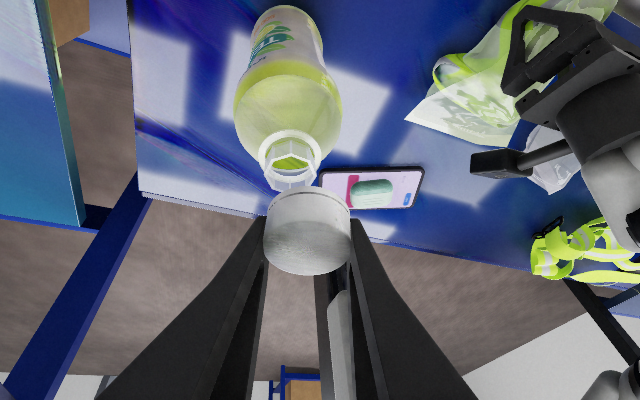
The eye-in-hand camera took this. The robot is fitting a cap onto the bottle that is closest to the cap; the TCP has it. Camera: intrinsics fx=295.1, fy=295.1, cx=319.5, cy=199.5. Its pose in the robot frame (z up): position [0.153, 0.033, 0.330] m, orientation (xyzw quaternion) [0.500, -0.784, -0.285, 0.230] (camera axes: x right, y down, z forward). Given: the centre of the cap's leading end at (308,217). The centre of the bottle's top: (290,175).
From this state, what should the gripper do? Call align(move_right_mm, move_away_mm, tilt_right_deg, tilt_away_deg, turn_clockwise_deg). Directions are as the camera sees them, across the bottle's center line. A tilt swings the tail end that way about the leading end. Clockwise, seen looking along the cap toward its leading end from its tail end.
align(-7.1, 6.3, 5, 0, 0)
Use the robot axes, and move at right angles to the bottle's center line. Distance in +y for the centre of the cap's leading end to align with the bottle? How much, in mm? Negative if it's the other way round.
9.1
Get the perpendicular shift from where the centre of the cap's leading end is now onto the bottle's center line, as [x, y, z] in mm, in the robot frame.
[-2.8, 9.1, 0.0]
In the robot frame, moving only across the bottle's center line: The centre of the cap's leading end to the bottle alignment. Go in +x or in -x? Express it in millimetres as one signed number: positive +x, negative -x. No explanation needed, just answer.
-2.8
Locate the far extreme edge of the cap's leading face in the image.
(308,243)
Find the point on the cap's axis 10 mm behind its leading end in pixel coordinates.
(307,237)
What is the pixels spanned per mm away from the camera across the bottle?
1.7
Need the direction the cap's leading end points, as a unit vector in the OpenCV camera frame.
[0.00, -0.68, 0.73]
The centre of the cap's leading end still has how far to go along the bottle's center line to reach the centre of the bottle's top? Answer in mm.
33.9 mm
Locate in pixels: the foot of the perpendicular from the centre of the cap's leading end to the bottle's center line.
(290,229)
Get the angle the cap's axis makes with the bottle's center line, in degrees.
5
